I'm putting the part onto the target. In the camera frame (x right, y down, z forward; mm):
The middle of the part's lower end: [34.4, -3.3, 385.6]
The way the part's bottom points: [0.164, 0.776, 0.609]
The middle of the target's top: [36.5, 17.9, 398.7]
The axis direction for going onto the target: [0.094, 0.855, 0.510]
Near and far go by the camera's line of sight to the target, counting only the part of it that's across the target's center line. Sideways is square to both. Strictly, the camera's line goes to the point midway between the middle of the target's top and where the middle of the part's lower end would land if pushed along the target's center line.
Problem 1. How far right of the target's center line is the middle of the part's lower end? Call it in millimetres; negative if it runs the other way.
0.2

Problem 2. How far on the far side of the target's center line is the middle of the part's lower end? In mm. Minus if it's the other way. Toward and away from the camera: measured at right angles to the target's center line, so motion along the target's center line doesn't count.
-0.4

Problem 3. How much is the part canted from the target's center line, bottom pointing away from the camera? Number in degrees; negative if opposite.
7

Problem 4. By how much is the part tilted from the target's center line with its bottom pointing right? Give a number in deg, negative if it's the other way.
4
